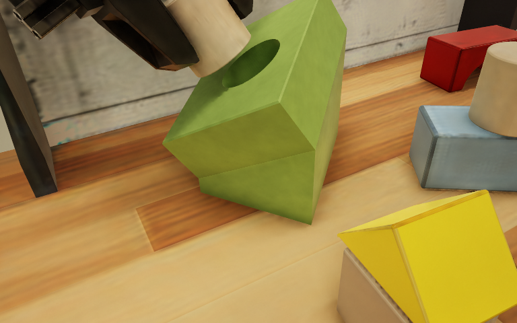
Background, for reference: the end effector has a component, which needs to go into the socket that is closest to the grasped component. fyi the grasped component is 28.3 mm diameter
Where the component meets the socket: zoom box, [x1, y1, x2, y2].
[150, 0, 310, 160]
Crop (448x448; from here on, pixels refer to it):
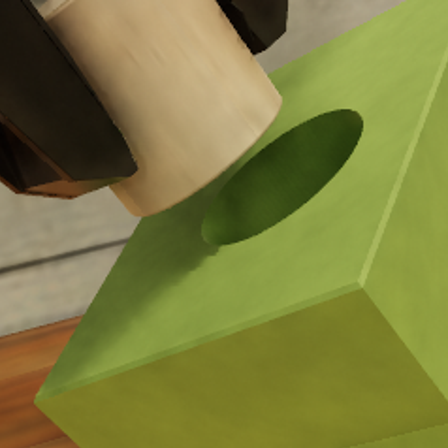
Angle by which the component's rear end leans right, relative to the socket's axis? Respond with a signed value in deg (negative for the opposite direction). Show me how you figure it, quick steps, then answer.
Leading end at (206, 156)
20 mm back along its center line: (120, 42)
If it were straight, that would be at (118, 45)
The difference has a component of 3.9 px right
At about 7.15 px/mm, that's 3.9 / 7.15 = 0.5 mm
Its rear end leans asin(0.5 / 20) = 1° that way, so its leading end points left
=> 1
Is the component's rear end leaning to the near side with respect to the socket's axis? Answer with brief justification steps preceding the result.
Leading end at (206, 156)
20 mm back along its center line: (120, 42)
If it were straight, that would be at (118, 45)
The difference has a component of 1.8 px to the far side
At about 1.38 px/mm, that's 1.8 / 1.38 = 1.3 mm
Its rear end leans asin(1.3 / 20) = 4° that way, so its leading end points to the near side
=> no
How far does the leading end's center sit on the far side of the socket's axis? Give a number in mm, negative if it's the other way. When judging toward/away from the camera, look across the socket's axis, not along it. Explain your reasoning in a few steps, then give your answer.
Leading end at (206, 156), socket at (279, 176)
Gap along the axis ≈ 7.6 mm
Pushed straight in, it lands at (236, 195)
Its miss has a component of 12.3 px to the far side
Scale that way ≈ 2.29 px/mm
Offset = 12.3 / 2.29 = 5.4 mm
=> 5.4
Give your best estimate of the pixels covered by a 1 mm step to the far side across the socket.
2.4
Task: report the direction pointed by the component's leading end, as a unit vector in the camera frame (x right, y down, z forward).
[0.56, 0.68, 0.47]
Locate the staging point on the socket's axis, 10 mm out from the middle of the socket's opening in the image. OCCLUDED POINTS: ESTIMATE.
(239, 122)
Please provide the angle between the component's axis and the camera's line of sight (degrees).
77 deg
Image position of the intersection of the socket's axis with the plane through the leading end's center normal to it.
(249, 135)
